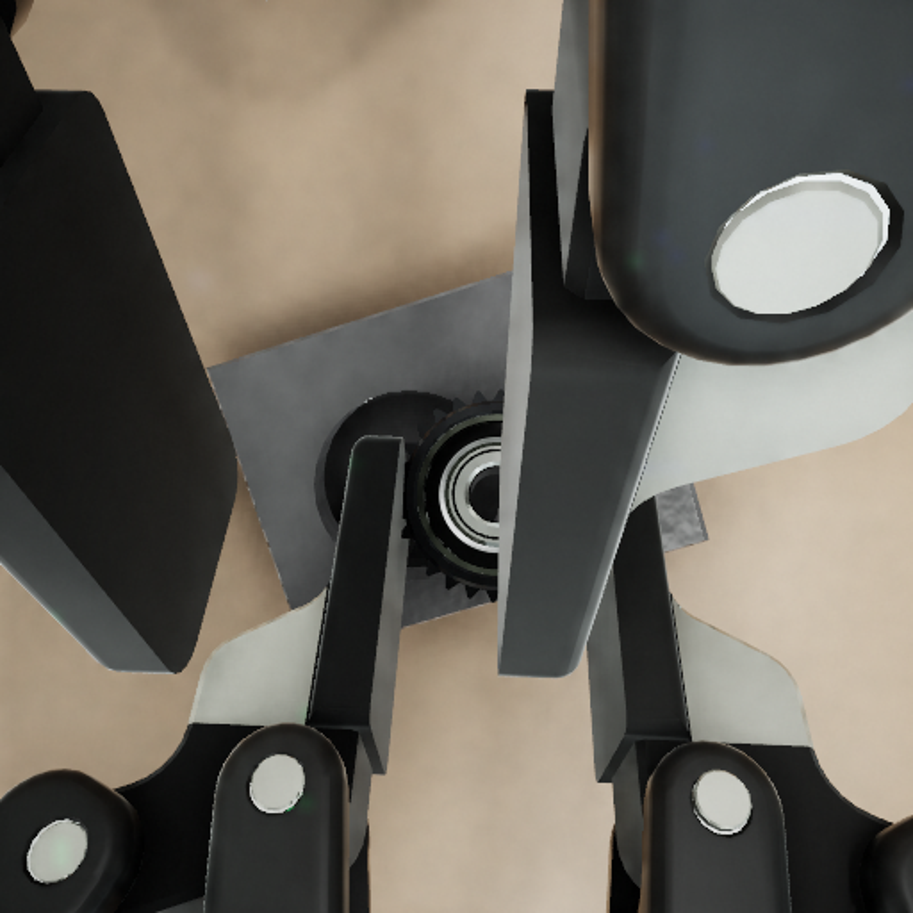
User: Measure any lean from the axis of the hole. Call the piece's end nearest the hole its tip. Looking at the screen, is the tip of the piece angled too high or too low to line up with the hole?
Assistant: Too low
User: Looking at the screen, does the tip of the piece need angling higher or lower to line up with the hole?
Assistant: Higher
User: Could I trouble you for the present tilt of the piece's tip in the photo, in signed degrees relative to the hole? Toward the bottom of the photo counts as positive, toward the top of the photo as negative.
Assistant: +14°
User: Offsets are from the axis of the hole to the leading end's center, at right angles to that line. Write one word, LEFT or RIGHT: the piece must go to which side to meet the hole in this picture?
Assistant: LEFT
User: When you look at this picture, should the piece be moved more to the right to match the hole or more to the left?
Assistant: left
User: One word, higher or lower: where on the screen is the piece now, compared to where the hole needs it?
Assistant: lower
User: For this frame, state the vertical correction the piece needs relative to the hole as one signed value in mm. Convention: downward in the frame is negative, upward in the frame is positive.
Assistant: +1 mm
